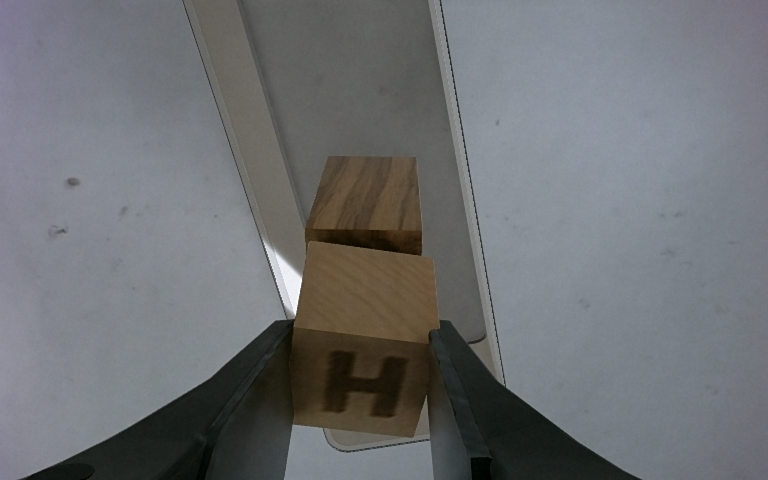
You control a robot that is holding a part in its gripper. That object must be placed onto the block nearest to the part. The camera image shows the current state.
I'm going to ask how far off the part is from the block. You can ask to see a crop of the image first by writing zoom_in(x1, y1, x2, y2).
zoom_in(220, 190, 470, 440)
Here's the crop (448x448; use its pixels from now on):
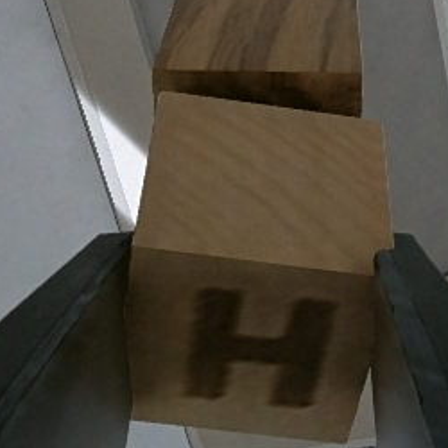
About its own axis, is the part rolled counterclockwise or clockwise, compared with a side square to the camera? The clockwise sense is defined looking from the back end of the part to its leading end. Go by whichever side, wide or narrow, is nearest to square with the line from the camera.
Clockwise
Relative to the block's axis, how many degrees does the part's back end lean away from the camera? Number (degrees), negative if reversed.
10
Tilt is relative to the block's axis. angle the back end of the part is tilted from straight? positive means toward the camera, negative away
-10°
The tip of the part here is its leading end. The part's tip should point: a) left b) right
b
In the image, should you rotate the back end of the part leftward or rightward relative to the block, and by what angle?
Leftward, 2°
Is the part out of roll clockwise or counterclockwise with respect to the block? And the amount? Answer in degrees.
Clockwise, 9°
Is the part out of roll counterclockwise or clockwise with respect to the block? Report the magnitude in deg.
Clockwise, 9°
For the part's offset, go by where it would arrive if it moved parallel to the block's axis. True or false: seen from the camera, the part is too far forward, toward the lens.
False
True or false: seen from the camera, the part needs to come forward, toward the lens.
True
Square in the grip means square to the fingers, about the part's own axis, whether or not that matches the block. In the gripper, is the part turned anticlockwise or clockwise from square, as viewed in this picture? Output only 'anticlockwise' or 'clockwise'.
clockwise
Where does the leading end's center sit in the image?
(256, 189)
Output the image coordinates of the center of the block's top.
(257, 164)
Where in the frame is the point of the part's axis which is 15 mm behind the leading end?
(251, 266)
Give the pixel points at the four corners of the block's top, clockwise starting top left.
(149, 68), (365, 71), (357, 253), (158, 250)
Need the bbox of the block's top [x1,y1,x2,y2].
[149, 68, 365, 253]
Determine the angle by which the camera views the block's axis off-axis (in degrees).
29°
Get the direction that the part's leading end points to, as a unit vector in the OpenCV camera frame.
[0.01, -0.58, 0.82]
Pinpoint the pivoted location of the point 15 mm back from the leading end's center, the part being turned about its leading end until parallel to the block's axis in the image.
(250, 249)
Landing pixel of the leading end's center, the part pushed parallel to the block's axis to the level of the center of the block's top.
(258, 169)
